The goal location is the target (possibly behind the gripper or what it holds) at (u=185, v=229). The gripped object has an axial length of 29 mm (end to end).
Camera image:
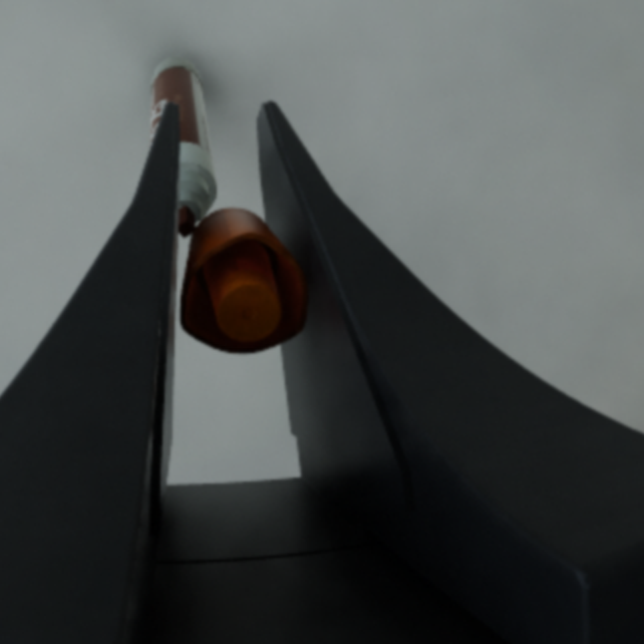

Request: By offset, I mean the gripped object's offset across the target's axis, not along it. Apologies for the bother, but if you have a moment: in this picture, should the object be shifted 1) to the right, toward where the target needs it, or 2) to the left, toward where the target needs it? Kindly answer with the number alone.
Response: 2
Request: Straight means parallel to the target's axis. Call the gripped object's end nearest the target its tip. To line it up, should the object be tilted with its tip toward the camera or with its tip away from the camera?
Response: Tilt it 14° with its tip toward the camera.
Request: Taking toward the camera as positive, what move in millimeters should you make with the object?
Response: -9.6 mm
